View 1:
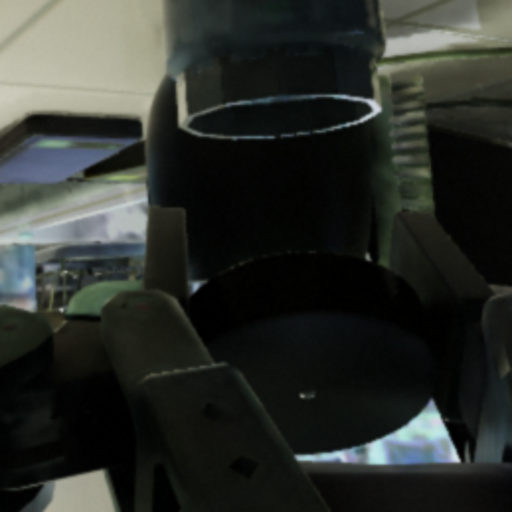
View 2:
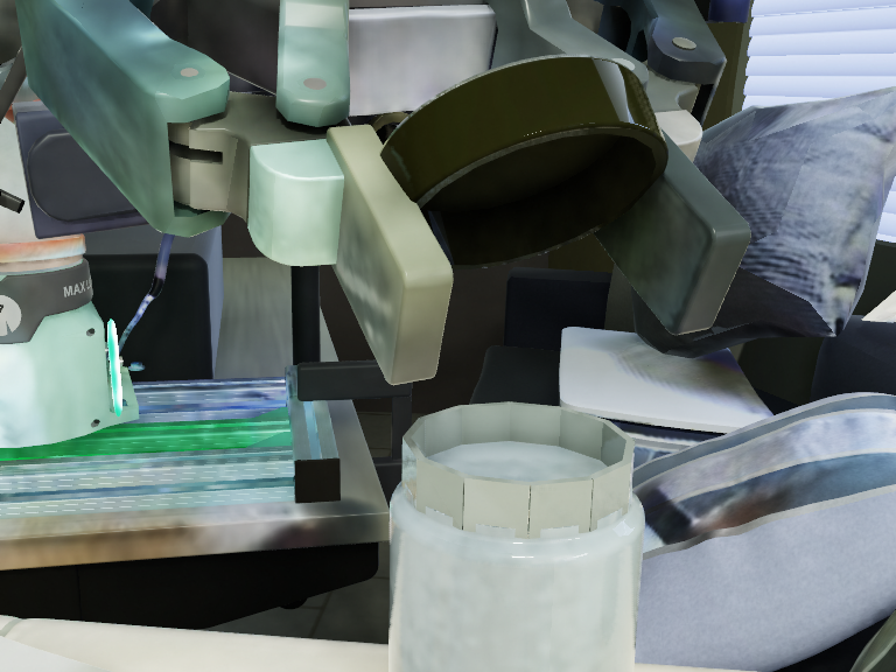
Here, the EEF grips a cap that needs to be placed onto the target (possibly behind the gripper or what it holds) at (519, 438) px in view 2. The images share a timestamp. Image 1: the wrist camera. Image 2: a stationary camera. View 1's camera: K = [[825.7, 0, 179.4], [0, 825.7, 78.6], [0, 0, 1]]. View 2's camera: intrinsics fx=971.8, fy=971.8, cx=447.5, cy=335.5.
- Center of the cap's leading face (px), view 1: x=298, y=329
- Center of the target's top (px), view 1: x=279, y=119
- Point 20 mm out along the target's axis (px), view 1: x=289, y=225
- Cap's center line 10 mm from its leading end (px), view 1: x=305, y=380
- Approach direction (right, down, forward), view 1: [-0.06, -0.97, 0.25]
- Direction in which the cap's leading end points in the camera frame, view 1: [0.00, -0.63, 0.78]
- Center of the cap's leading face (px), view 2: x=531, y=206
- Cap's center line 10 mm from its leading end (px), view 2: x=512, y=151
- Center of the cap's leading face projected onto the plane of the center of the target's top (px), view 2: x=521, y=440
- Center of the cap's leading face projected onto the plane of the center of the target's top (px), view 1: x=278, y=120

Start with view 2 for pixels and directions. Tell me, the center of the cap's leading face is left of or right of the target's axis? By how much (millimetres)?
0 mm

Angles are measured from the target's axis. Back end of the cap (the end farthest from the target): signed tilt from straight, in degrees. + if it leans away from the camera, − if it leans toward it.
32°

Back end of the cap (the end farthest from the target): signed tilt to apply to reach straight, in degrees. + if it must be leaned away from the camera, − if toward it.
-32°

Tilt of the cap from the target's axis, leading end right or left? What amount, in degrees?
Right, 20°

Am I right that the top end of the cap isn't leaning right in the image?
Yes
